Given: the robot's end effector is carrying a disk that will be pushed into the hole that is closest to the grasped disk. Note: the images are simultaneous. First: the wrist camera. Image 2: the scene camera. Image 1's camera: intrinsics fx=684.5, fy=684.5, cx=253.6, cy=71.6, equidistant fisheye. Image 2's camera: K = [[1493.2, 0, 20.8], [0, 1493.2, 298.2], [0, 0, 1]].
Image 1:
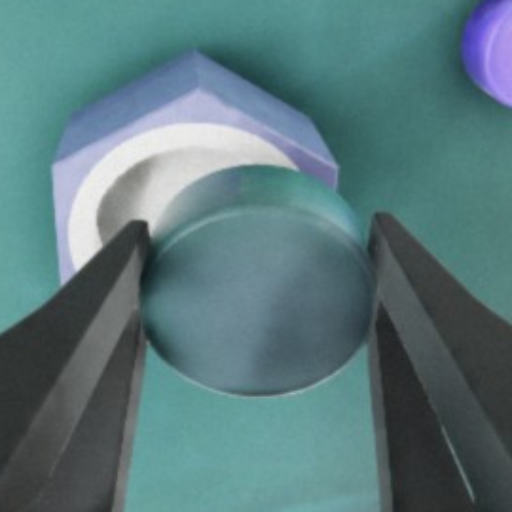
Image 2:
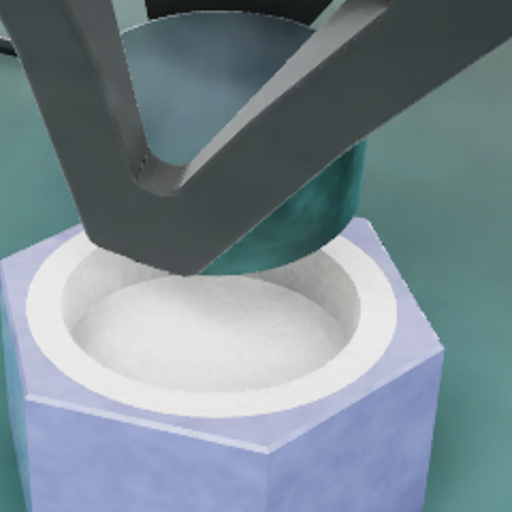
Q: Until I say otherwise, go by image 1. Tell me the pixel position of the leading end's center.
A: [257, 262]
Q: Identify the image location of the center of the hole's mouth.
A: [195, 241]
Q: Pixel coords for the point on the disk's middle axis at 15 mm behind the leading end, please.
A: [257, 312]
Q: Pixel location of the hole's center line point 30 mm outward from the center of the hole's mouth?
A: [204, 338]
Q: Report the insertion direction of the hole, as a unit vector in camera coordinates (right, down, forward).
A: [-0.12, -0.28, 0.95]
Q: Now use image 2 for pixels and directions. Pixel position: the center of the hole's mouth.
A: [208, 299]
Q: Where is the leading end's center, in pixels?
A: [215, 182]
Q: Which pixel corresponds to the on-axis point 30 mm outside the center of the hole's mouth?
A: [213, 97]
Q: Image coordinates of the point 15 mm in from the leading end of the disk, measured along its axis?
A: [215, 89]
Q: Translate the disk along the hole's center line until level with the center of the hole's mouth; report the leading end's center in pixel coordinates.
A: [213, 255]
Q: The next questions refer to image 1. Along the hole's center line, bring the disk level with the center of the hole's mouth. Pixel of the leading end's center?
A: [249, 230]
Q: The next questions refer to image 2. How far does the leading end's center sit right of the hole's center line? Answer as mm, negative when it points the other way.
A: 1
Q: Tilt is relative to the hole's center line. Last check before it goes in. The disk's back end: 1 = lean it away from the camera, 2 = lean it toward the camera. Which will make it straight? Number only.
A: 1
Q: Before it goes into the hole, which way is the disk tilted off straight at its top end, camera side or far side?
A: Camera side
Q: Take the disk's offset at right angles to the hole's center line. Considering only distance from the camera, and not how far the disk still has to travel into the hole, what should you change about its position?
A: Move it closer to the camera
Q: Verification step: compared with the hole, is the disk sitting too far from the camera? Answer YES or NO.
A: YES
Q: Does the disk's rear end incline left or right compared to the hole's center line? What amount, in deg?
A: left, 1°
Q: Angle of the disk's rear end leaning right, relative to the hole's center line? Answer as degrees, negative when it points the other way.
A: -1
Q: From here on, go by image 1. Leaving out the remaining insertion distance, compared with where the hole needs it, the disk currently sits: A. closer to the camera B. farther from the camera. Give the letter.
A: A
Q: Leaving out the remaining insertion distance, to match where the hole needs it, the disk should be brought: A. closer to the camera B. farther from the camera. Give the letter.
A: B
